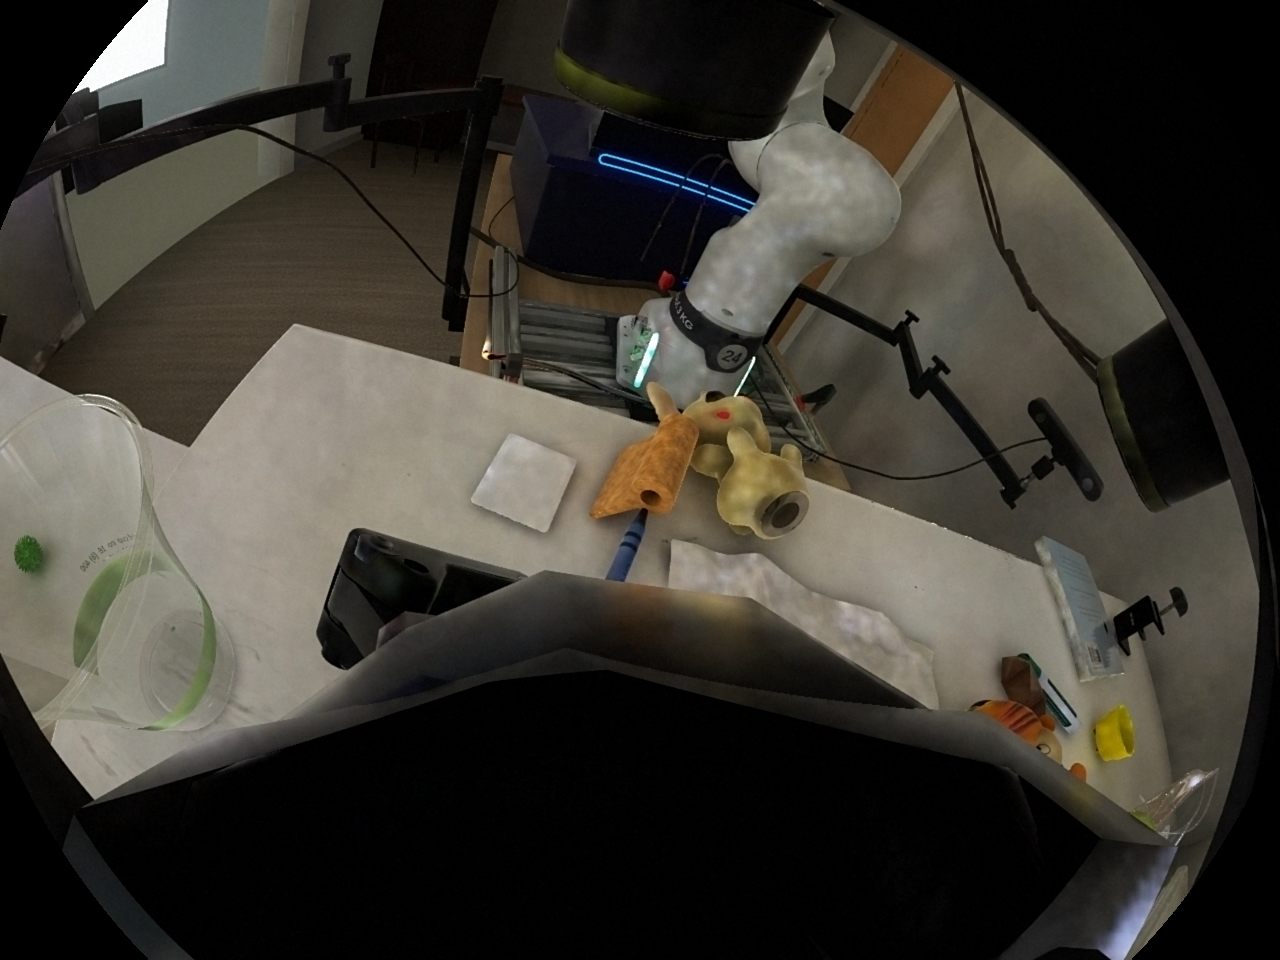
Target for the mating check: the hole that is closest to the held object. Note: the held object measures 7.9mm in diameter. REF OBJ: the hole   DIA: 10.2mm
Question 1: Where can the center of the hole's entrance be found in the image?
[651, 498]
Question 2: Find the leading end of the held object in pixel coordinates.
[644, 509]
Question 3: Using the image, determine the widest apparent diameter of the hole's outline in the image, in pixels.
23
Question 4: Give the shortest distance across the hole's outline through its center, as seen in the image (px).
15
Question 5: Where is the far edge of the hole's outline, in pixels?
[648, 505]
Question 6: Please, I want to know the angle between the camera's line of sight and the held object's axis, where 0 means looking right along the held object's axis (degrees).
50
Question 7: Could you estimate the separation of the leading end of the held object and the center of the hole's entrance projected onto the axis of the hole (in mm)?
2
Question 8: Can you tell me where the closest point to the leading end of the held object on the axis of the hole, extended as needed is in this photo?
[649, 501]
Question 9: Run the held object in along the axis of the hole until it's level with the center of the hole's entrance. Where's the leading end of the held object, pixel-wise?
[646, 506]
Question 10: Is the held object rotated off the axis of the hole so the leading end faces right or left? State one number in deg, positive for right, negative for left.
0
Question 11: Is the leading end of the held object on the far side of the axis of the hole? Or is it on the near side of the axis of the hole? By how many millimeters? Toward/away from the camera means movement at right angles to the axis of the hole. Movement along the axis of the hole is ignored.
7 mm to the far side
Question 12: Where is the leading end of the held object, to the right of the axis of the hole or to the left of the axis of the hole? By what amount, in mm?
1 mm left
